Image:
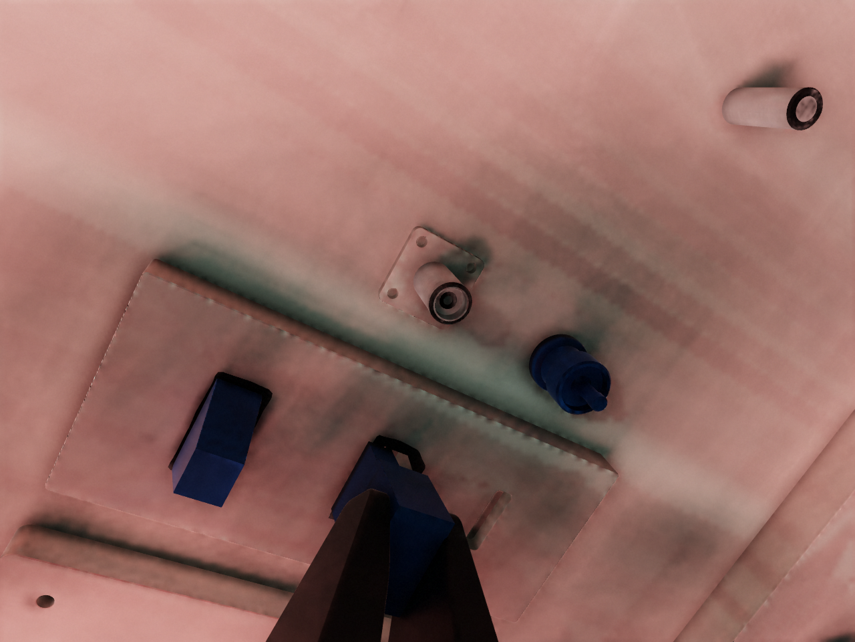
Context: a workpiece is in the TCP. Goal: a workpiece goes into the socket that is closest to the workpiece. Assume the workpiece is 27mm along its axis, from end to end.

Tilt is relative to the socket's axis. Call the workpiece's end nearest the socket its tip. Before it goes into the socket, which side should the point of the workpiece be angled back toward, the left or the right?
It should be angled back toward the right.
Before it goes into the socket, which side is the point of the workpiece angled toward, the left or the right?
It's angled toward the left.
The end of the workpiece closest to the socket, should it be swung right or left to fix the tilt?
It should be swung right.
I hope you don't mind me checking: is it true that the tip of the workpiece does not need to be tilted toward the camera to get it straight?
No
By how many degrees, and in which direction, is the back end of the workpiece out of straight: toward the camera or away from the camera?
2°, toward the camera
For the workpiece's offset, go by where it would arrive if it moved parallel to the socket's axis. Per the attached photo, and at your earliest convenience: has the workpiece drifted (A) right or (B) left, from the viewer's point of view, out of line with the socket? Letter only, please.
B
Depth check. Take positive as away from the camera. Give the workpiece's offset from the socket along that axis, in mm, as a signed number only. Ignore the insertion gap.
-3
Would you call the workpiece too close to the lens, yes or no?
Yes
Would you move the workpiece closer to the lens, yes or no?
No
